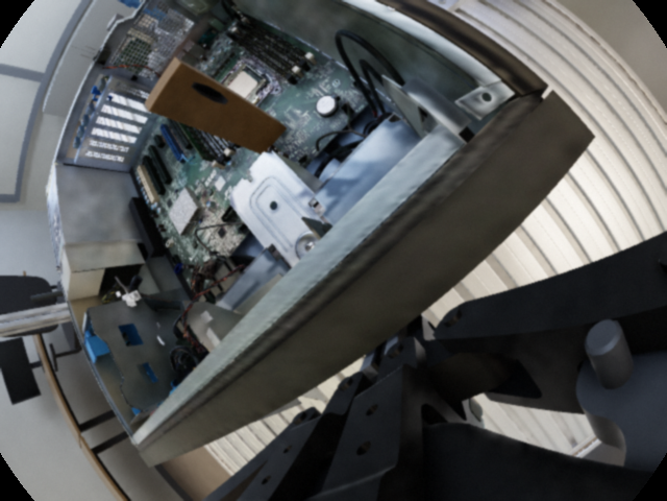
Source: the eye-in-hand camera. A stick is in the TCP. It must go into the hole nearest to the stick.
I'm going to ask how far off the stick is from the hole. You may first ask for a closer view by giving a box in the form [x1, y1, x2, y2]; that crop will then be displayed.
[130, 70, 330, 270]
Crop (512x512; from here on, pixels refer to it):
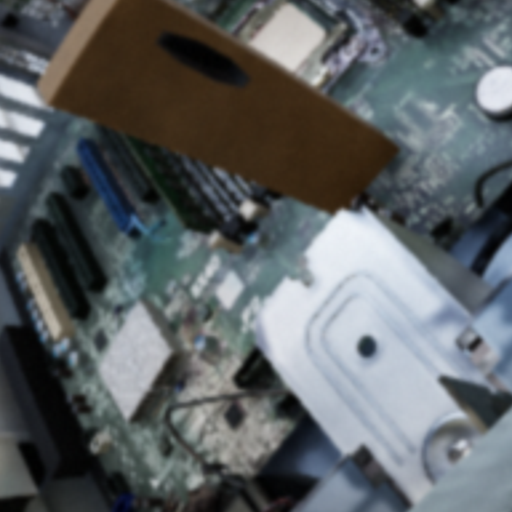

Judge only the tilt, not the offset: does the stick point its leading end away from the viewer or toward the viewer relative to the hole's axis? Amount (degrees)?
6° away

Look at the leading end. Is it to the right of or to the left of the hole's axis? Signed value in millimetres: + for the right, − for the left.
-3.9

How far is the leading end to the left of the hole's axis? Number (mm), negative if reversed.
3.9

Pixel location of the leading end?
(478, 387)

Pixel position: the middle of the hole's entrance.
(206, 60)

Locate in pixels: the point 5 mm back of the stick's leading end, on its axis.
(493, 405)

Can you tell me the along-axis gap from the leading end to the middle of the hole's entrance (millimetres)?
130.7

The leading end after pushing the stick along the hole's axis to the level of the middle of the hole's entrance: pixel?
(196, 70)
